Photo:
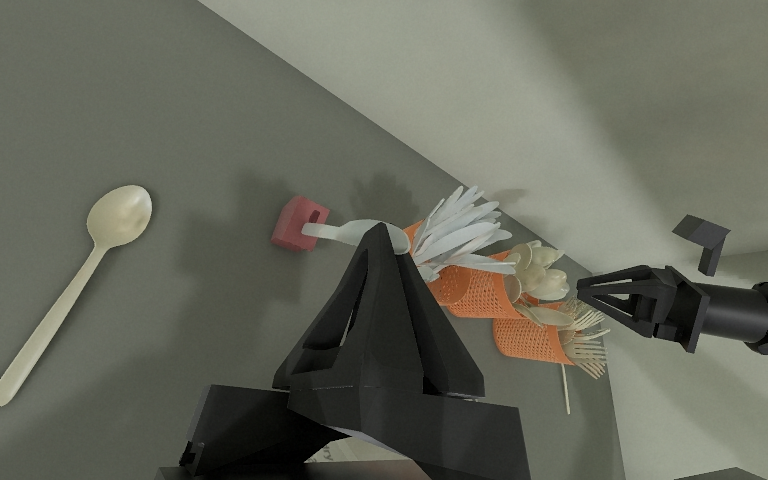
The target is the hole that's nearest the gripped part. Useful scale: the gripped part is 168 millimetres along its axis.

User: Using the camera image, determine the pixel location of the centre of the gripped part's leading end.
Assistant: [303, 228]
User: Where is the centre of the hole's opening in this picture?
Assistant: [313, 218]
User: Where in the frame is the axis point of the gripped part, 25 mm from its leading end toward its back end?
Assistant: [311, 229]
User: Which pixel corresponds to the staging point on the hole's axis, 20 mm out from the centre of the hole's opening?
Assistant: [320, 218]
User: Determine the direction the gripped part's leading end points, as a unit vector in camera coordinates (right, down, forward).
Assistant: [-0.51, -0.08, 0.86]
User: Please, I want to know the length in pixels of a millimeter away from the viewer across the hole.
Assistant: 1.0
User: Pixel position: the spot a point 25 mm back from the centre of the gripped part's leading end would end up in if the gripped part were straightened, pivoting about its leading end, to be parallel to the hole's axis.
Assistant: [311, 229]
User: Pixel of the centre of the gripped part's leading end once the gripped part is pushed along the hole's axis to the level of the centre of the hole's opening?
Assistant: [303, 228]
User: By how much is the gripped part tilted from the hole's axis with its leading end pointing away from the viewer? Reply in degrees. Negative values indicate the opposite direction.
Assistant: 0
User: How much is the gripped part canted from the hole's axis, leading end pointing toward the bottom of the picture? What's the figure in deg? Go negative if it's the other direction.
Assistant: 1
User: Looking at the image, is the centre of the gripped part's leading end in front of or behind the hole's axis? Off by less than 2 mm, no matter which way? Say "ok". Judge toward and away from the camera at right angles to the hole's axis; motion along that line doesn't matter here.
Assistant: in front
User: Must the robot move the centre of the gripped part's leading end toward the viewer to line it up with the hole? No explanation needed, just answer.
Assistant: no
